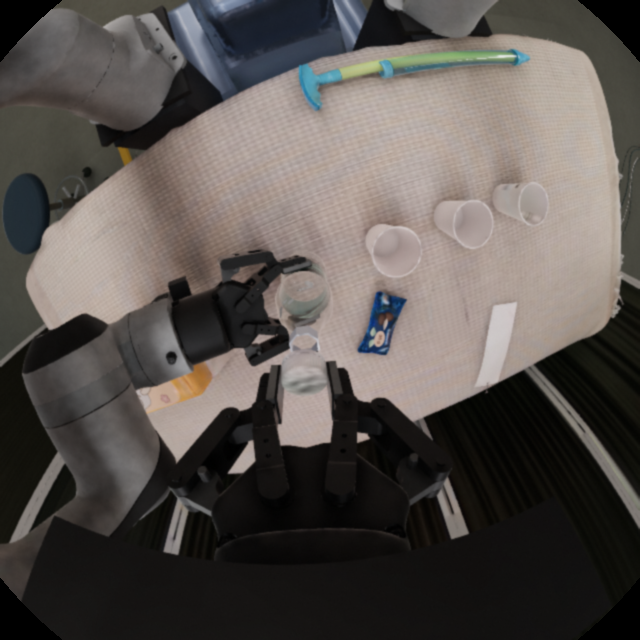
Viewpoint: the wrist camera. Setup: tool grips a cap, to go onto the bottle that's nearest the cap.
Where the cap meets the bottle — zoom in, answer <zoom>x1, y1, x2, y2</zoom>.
<zoom>270, 290, 380, 400</zoom>
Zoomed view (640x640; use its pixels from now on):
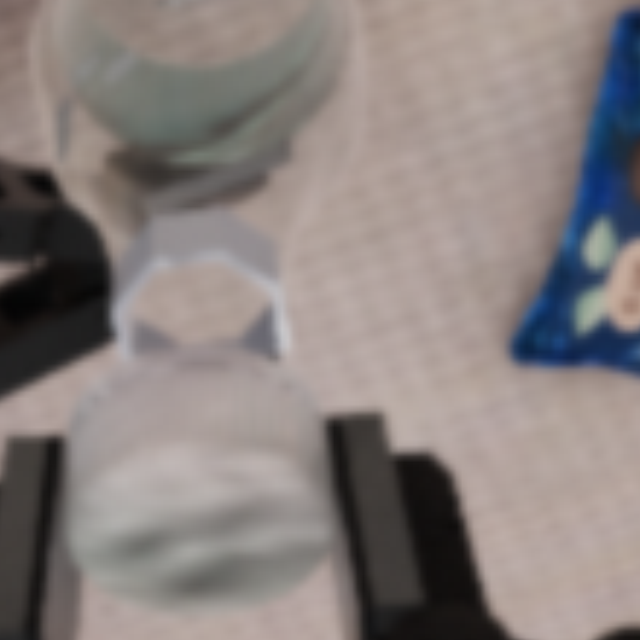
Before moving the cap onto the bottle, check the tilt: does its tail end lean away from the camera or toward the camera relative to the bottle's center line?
Away
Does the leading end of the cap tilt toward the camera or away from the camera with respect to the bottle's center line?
Toward
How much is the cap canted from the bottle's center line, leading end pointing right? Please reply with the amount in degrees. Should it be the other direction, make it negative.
-2
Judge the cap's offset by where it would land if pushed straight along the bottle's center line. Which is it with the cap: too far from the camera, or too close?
Too close to the camera, 7.9 mm.
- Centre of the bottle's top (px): (200, 328)
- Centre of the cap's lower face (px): (196, 434)
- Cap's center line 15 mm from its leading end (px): (200, 530)
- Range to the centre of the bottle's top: 23.6 cm
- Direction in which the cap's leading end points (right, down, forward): [-0.07, -0.63, 0.77]
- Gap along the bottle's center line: 36.7 mm
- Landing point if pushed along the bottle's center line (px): (196, 281)
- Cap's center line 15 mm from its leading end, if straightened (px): (196, 511)
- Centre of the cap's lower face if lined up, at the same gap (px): (201, 485)
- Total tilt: 12 deg
